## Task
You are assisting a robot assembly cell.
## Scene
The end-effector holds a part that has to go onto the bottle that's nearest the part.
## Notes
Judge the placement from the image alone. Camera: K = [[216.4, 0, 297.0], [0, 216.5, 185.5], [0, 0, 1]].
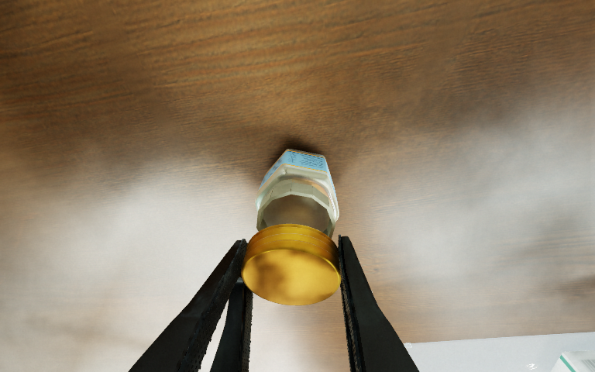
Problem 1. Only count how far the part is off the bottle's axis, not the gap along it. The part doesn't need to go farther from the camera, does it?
No, it doesn't.
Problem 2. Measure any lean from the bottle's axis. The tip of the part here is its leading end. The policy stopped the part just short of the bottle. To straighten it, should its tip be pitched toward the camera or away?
Its tip should be pitched away from the camera.
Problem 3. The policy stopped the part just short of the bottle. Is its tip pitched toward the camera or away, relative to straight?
Its tip is pitched toward the camera.
